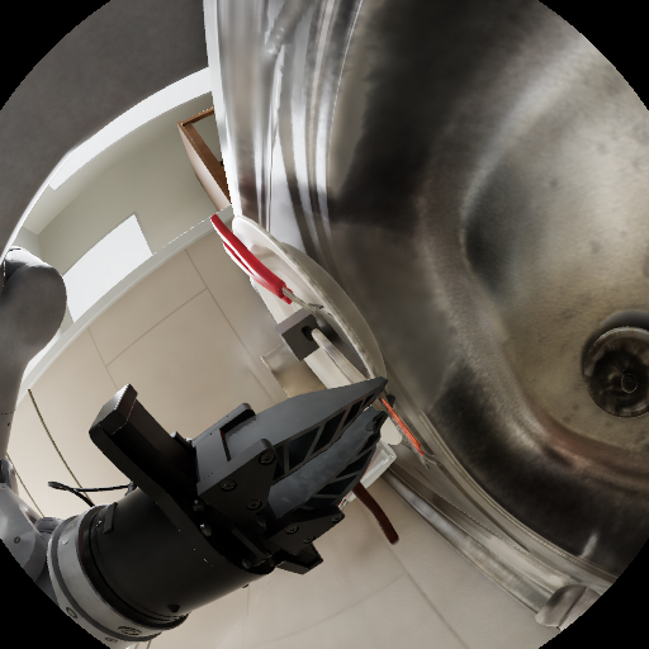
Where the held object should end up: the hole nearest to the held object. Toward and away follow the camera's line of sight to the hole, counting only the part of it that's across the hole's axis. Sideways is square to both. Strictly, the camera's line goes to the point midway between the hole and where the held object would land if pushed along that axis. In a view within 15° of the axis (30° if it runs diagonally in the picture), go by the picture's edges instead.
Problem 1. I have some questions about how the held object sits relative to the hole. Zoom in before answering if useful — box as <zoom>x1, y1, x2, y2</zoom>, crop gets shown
<zoom>250, 290, 380, 420</zoom>
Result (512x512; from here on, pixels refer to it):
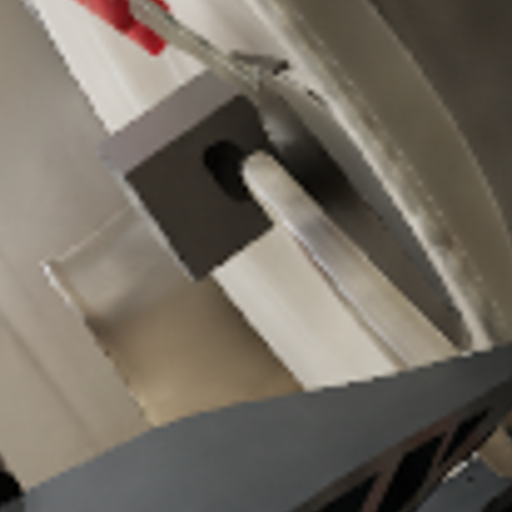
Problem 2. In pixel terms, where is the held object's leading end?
(265, 179)
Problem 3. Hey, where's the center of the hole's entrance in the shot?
(233, 171)
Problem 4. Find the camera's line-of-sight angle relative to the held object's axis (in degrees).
24.7°
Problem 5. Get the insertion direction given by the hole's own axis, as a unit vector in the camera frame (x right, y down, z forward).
[-0.34, -0.14, 0.93]
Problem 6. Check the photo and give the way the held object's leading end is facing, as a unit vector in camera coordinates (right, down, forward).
[-0.29, -0.28, 0.91]
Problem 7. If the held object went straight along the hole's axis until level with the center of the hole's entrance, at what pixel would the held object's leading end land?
(237, 163)
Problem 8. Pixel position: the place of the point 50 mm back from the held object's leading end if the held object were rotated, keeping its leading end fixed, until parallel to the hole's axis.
(367, 238)
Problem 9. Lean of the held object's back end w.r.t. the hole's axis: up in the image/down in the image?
down
